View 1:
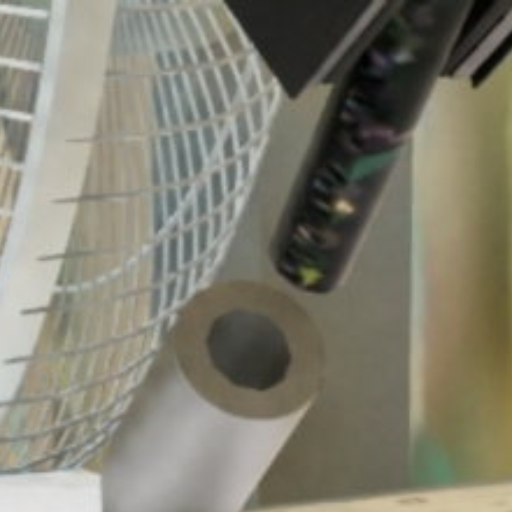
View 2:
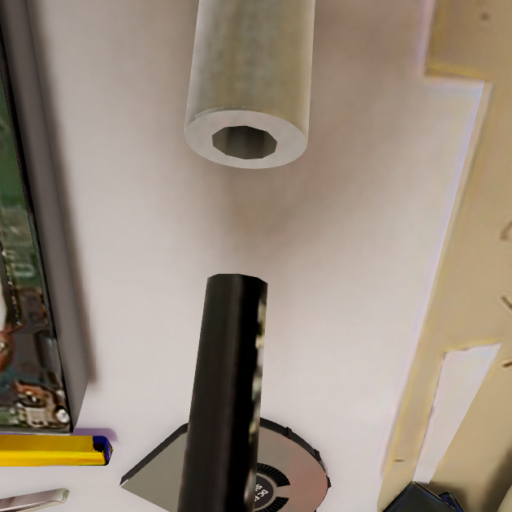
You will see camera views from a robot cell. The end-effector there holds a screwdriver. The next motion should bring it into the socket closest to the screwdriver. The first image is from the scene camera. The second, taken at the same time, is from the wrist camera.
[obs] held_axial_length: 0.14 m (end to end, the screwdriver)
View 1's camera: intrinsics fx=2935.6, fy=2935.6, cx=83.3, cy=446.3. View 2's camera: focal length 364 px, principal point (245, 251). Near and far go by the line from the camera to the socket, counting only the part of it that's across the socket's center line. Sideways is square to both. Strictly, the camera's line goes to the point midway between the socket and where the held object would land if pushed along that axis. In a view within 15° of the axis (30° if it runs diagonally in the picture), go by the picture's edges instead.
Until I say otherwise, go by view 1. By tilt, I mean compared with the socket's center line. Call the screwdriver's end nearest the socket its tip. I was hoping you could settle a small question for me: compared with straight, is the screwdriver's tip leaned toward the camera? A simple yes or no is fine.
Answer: Yes

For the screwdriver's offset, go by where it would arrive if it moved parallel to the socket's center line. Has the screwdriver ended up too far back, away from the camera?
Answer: Yes

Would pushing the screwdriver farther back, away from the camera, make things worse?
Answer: Yes

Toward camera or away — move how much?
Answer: 1 mm toward the camera.

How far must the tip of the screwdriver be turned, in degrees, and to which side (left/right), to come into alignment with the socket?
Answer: 5 degrees, left

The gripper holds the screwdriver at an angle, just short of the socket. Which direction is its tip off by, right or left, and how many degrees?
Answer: Right, 5 degrees

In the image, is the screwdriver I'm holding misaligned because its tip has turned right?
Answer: Yes
